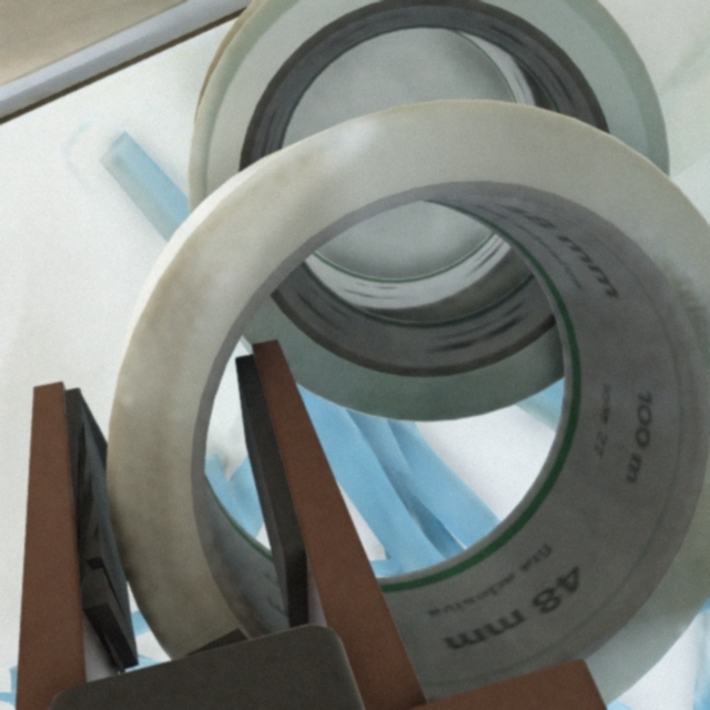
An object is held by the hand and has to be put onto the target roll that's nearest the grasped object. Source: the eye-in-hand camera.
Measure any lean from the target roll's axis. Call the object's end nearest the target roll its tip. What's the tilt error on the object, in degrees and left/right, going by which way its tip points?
18° left

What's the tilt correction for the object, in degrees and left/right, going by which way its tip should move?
18° right

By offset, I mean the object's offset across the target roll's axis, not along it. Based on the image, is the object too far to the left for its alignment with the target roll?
Yes

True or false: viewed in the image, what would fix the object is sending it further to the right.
True

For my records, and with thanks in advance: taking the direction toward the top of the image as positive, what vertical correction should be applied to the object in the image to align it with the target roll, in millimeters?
+38.5 mm

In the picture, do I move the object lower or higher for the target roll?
Move it higher in the picture.

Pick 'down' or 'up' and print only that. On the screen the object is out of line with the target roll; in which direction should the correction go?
up

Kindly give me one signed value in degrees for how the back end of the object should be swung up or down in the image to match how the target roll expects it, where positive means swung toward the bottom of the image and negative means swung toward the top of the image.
+6°

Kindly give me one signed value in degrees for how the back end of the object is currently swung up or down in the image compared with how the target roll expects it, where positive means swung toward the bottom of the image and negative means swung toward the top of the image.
-6°
